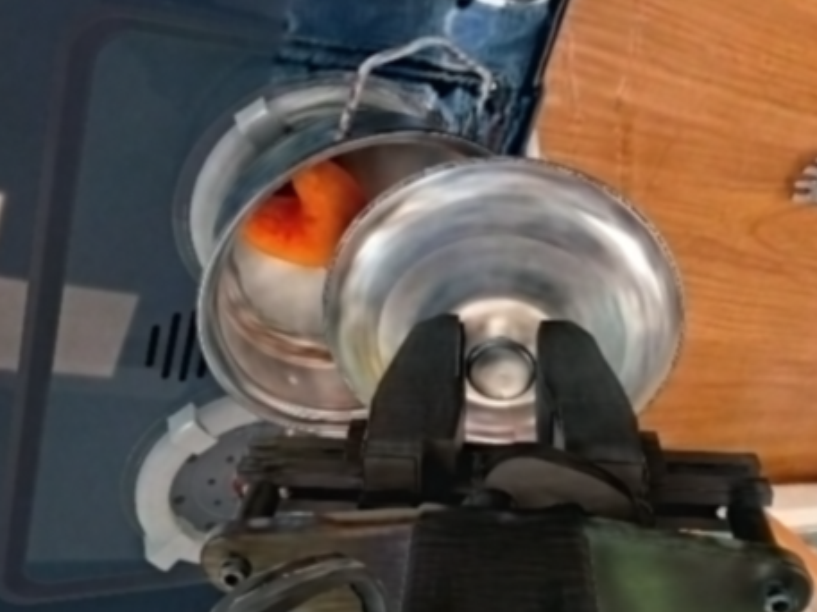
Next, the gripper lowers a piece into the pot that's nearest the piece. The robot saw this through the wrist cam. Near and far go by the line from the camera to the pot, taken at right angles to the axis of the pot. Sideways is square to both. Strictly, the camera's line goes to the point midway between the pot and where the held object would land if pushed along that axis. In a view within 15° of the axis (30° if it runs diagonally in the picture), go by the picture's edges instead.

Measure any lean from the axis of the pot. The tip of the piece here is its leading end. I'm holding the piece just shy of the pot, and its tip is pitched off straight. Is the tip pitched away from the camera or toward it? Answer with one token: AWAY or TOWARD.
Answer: AWAY
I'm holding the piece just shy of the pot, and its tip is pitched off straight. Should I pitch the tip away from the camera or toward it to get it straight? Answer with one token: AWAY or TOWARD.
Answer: TOWARD
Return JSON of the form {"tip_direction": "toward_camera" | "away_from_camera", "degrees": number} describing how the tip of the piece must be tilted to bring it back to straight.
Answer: {"tip_direction": "toward_camera", "degrees": 16}
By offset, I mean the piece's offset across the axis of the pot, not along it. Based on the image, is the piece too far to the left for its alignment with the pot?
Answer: No
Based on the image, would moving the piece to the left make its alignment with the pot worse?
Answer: No
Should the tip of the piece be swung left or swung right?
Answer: It should be swung left.
